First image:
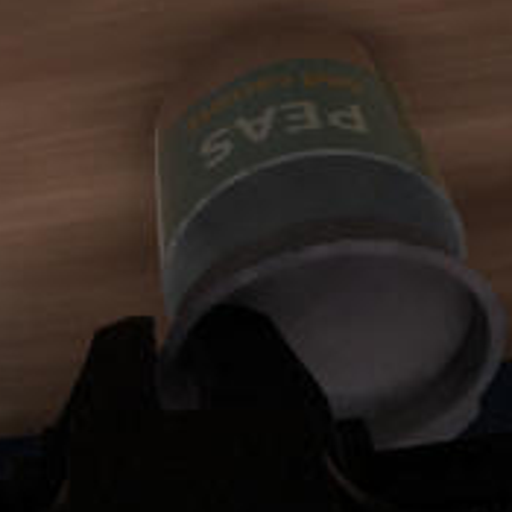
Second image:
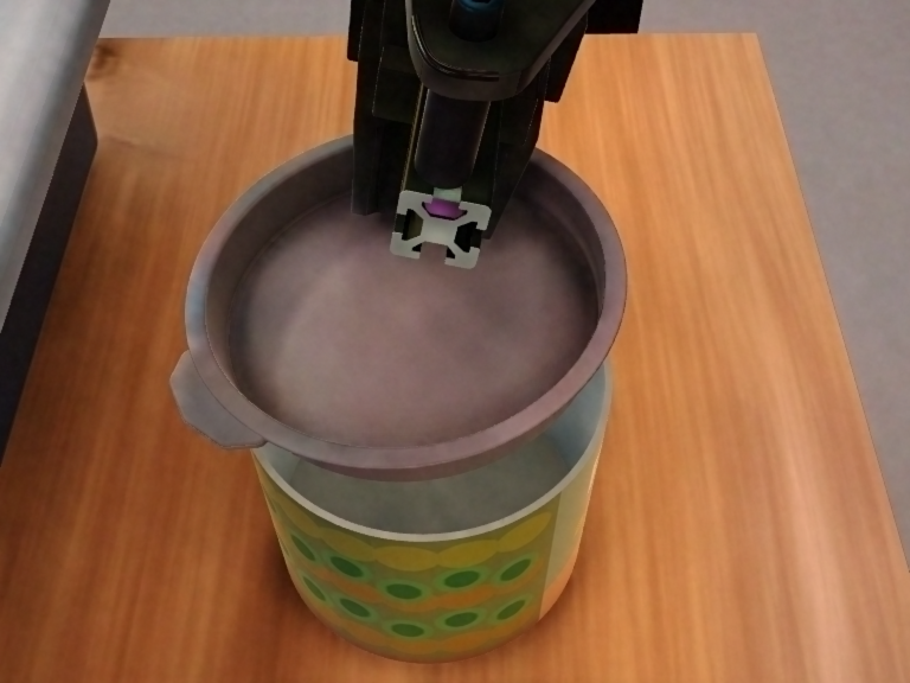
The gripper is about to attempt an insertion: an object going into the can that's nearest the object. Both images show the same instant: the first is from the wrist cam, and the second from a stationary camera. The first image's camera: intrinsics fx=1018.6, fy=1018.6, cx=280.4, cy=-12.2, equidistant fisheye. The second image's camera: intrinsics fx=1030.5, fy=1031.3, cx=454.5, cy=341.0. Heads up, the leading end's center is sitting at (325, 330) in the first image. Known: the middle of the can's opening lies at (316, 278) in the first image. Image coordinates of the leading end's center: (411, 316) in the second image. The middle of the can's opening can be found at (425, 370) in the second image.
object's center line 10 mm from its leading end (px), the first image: (334, 368)
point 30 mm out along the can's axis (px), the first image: (343, 382)
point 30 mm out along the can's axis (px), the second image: (420, 252)
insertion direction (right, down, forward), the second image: [0.00, 0.59, 0.81]
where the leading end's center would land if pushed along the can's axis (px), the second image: (414, 366)
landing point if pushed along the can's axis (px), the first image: (314, 285)
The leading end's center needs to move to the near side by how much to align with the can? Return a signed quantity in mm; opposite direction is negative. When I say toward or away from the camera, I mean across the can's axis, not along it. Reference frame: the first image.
1.7
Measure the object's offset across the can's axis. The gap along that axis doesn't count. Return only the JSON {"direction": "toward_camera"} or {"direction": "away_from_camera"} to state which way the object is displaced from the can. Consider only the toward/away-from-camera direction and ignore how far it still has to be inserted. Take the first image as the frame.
{"direction": "away_from_camera"}
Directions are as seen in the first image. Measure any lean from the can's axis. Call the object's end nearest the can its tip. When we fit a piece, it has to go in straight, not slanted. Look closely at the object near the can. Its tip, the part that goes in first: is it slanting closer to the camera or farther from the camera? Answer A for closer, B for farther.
A
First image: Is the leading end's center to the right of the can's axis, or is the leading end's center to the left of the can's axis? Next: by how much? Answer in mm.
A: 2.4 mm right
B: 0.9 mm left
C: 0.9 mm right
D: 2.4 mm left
B
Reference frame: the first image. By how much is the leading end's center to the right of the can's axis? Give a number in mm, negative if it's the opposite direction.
-0.9
